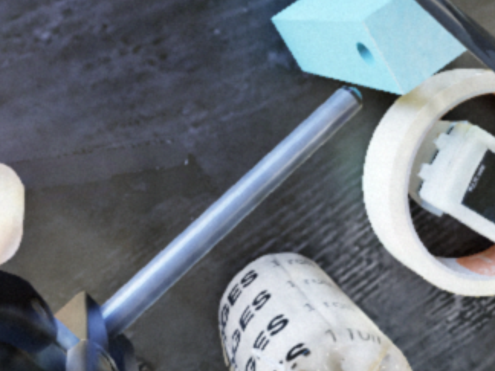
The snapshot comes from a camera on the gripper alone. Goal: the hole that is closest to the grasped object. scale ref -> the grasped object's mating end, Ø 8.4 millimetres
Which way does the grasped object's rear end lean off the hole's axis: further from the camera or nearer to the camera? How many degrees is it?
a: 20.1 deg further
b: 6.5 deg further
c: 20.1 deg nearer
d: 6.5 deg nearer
d
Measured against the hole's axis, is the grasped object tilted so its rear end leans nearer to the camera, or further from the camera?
Nearer
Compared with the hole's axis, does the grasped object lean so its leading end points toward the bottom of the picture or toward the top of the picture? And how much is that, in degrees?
Up, 6.7 deg
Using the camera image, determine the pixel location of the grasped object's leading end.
(357, 91)
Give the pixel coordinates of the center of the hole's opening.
(366, 55)
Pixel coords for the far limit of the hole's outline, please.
(362, 58)
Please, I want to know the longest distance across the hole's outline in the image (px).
31 px
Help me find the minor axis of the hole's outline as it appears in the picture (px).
10 px
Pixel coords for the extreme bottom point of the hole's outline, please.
(375, 67)
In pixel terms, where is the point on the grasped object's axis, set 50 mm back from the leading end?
(233, 207)
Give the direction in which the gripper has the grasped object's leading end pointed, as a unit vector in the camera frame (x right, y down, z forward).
[0.72, -0.63, 0.29]
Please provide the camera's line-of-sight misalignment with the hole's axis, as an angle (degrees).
70.9 deg
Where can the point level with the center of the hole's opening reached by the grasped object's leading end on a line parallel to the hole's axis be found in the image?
(378, 76)
